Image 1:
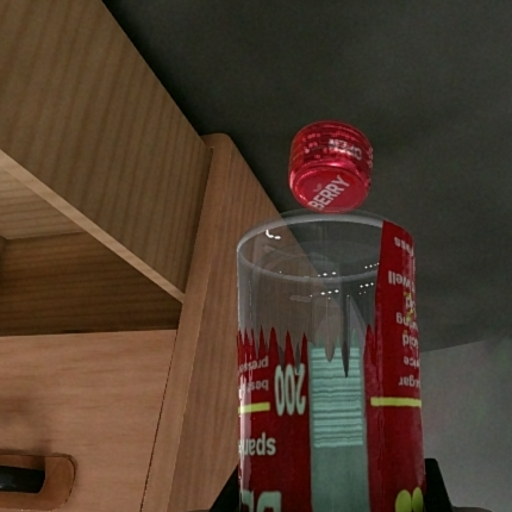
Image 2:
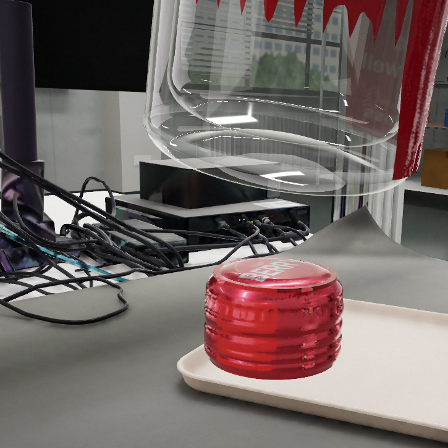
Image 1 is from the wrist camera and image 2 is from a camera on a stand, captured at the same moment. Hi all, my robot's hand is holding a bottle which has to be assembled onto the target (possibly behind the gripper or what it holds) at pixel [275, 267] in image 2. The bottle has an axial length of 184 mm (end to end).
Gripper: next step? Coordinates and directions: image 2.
Tilt the bottle's rear end 6.4° left and 8.8° away from the camera, pivoting on its leading end. Move the bottle 5.0 mm toward the camera. Then slide it straight on.
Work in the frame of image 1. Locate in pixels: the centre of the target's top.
[328, 194]
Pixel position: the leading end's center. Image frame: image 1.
[325, 240]
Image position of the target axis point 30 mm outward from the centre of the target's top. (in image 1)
[321, 273]
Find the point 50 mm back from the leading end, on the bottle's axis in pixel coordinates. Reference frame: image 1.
[329, 401]
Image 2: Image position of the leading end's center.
[280, 159]
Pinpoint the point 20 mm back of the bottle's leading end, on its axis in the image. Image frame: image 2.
[294, 55]
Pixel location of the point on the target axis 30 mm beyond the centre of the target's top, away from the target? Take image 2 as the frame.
[280, 114]
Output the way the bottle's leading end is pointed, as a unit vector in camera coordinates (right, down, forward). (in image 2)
[-0.17, 0.89, 0.42]
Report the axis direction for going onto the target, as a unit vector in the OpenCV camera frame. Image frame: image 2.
[-0.05, 0.96, 0.28]
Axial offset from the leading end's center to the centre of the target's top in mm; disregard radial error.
21.0 mm
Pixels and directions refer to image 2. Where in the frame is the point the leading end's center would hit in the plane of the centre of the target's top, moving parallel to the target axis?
[277, 261]
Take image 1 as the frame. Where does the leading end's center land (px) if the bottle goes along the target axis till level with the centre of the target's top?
[330, 184]
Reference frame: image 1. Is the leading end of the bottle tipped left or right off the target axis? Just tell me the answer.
left
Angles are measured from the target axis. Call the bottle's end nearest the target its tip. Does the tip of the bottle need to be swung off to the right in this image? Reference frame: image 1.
Yes.
